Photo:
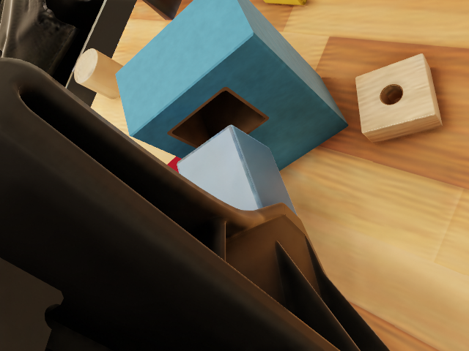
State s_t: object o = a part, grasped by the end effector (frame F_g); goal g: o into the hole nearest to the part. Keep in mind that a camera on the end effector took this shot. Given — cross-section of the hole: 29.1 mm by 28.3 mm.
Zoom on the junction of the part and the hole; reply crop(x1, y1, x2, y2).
crop(100, 40, 290, 230)
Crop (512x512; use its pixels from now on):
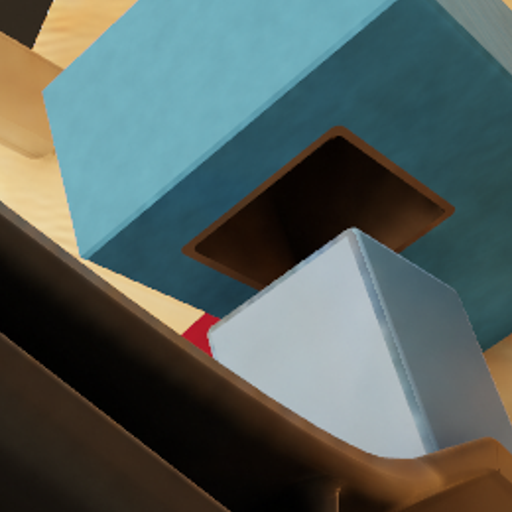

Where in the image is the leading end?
(334,307)

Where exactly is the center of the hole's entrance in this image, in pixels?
(323,229)

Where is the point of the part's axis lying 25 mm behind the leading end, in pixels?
(383,454)

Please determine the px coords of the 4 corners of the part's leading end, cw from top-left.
(201,327), (350,220), (458,288), (320,378)

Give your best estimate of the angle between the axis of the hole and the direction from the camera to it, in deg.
52.9°

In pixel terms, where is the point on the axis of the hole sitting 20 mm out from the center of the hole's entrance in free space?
(363,335)

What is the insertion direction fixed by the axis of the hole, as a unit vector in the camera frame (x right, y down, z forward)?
[-0.30, -0.81, 0.50]

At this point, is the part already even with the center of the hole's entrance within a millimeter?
no

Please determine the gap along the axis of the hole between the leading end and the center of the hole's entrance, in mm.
12.5 mm

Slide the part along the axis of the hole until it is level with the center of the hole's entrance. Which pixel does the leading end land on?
(310,242)

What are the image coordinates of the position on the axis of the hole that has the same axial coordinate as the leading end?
(347,294)

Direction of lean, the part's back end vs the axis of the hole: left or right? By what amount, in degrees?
left, 1.2°

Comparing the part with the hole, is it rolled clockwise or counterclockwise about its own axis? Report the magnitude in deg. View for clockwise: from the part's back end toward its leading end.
clockwise, 0.2°

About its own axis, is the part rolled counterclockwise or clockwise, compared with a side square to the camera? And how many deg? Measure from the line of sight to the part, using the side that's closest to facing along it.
counterclockwise, 27.6°

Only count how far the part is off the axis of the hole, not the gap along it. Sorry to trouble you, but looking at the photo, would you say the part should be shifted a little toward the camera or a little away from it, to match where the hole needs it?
toward

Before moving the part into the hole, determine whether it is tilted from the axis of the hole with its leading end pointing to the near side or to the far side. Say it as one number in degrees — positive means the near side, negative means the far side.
0.5

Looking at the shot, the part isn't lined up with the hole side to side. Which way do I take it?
Right
